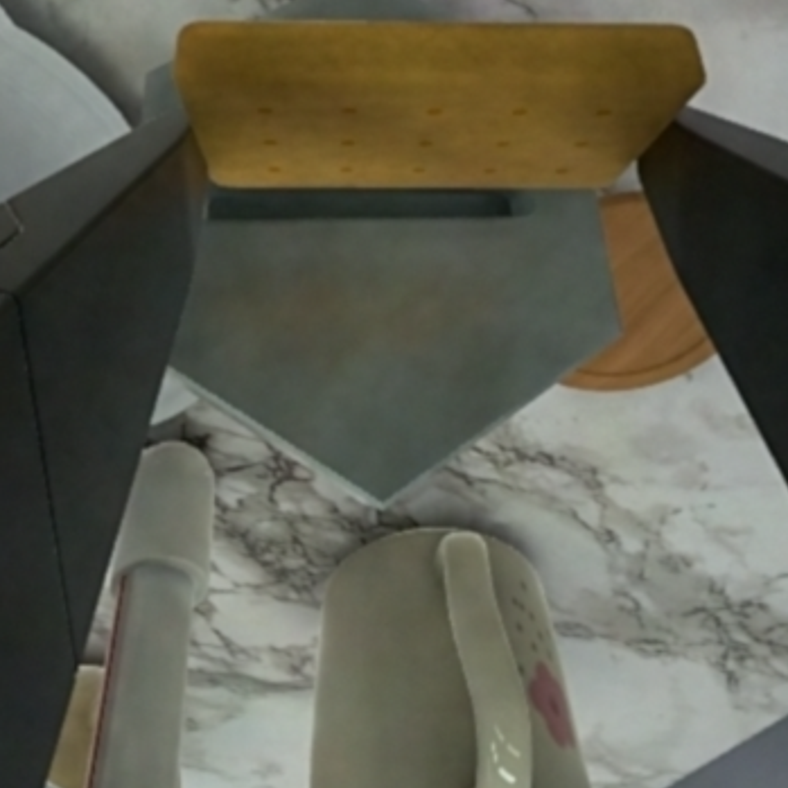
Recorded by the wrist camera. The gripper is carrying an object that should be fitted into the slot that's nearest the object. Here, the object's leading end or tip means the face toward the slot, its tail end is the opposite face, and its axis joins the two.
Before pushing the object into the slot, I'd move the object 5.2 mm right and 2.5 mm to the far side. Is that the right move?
Not yet. That move goes the wrong way. Move the object 5.2 mm left and 2.5 mm to the far side. Then push it straight in.
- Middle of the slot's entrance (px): [366, 193]
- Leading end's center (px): [410, 165]
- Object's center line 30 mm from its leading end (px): [440, 74]
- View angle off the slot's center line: 17°
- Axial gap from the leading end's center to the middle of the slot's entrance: 27.4 mm
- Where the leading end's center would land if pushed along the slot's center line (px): [391, 216]
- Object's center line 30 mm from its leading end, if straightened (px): [443, 79]
